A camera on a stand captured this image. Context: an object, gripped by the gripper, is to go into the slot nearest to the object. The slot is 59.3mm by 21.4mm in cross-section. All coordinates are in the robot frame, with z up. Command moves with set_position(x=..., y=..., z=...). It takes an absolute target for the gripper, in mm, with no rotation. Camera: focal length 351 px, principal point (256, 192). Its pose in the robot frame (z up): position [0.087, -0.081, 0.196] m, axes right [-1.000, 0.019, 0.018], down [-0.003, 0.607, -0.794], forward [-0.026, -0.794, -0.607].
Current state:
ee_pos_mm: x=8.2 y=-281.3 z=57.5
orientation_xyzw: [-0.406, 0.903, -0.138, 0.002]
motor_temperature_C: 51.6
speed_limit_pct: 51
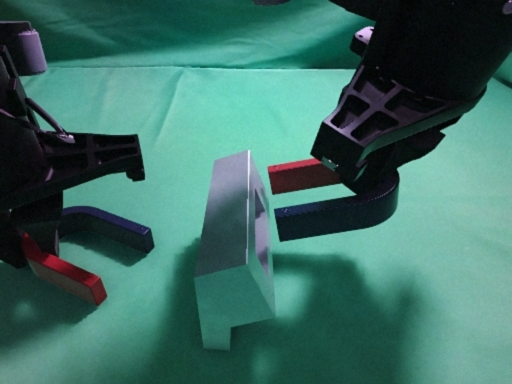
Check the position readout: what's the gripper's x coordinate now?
8.2

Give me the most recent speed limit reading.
51%
